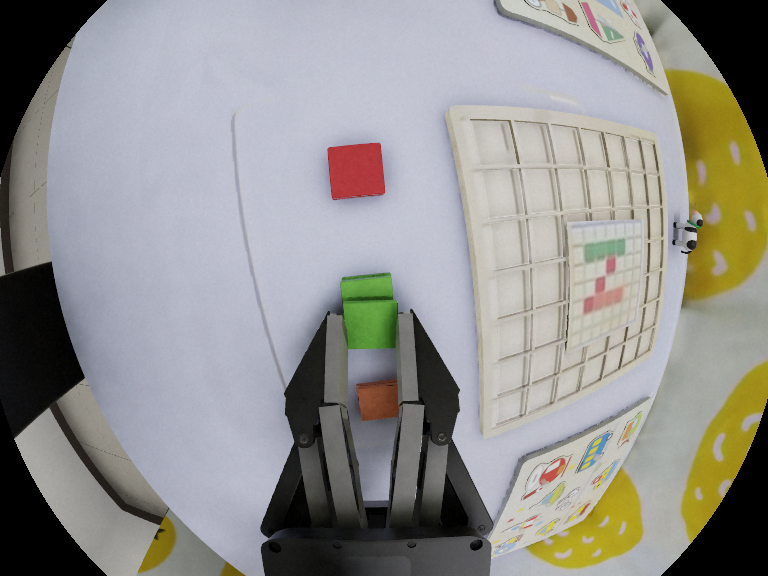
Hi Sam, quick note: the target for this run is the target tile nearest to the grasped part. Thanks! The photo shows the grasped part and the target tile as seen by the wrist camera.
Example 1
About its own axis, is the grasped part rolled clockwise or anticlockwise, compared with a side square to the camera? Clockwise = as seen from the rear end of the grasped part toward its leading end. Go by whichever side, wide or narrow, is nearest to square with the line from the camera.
Anticlockwise

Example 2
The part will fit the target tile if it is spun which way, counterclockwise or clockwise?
counterclockwise

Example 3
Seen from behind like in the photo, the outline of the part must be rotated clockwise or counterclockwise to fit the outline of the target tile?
counterclockwise

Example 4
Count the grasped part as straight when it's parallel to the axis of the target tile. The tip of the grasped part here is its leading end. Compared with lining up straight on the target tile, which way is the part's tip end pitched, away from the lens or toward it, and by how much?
Toward the lens, 6°

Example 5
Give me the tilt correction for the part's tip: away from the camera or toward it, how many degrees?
Away from the camera, 6°

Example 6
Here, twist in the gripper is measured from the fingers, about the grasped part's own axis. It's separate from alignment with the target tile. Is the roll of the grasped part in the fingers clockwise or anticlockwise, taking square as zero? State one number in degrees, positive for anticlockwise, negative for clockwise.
0

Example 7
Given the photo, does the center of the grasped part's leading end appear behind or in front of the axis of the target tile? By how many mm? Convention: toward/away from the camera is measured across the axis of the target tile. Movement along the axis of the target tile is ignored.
8.6 mm behind

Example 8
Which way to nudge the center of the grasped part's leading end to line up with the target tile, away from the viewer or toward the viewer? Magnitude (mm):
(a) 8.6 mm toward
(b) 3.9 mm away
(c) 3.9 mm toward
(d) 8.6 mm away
a
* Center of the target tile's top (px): (368, 304)
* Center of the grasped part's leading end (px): (371, 324)
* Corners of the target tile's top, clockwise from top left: (339, 282), (391, 276), (395, 325), (345, 330)
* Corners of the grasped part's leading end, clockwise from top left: (343, 300), (397, 299), (397, 345), (347, 346)
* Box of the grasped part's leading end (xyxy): [343, 299, 397, 346]
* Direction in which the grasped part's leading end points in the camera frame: [-0.03, -0.36, 0.93]
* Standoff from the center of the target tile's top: 5.5 mm
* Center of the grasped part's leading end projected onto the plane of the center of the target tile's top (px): (370, 320)
